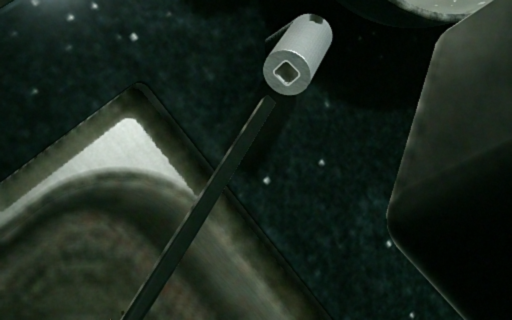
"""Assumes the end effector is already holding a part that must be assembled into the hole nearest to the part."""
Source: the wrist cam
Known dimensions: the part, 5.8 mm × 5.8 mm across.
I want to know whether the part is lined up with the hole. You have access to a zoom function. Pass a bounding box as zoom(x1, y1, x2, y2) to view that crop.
zoom(210, 20, 330, 140)
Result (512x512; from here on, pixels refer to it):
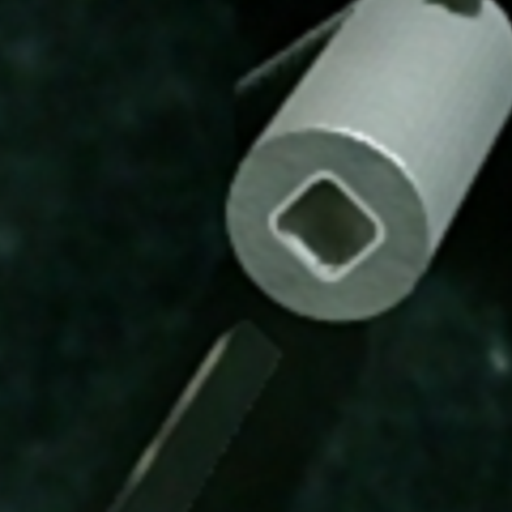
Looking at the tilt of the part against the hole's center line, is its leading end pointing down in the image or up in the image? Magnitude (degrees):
1 degree down
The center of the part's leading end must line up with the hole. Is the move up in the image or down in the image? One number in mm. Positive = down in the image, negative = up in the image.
+3.3
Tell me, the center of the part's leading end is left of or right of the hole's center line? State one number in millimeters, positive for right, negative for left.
+1.7
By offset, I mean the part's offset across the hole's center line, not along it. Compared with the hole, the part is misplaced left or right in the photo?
Right
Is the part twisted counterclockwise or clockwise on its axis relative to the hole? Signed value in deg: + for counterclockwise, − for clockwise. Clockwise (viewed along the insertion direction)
-1
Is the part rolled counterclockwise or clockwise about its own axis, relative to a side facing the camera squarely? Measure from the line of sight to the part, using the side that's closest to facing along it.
Clockwise
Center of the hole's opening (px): (326, 227)
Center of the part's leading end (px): (250, 346)
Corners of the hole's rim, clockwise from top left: (270, 222), (324, 172), (383, 231), (328, 280)
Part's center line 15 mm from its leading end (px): (208, 414)
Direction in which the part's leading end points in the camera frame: [0.30, -0.54, 0.79]
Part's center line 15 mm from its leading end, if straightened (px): (207, 415)
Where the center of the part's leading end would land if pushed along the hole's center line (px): (341, 203)
